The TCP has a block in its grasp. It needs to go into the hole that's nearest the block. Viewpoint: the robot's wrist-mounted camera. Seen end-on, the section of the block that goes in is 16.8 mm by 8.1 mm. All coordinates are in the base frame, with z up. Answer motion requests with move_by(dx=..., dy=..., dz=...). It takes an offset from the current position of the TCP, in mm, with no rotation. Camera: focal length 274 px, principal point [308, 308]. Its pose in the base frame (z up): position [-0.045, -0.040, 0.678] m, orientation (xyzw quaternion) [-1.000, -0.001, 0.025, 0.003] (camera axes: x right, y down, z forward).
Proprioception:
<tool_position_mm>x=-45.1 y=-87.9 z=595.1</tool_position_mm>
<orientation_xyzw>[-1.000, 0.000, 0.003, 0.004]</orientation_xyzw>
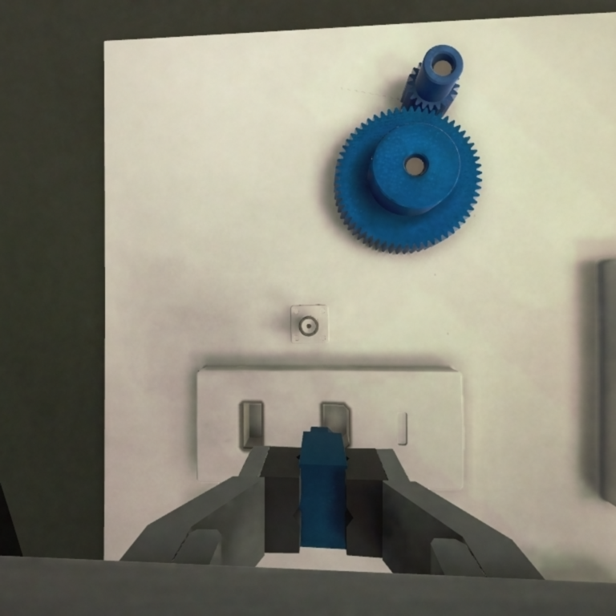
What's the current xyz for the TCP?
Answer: x=-45.1 y=-87.9 z=595.1
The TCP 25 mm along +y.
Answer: move_by(dx=0.0, dy=25.0, dz=0.0)
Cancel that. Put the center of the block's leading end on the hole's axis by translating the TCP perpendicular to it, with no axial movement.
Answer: move_by(dx=6.2, dy=-3.2, dz=0.0)
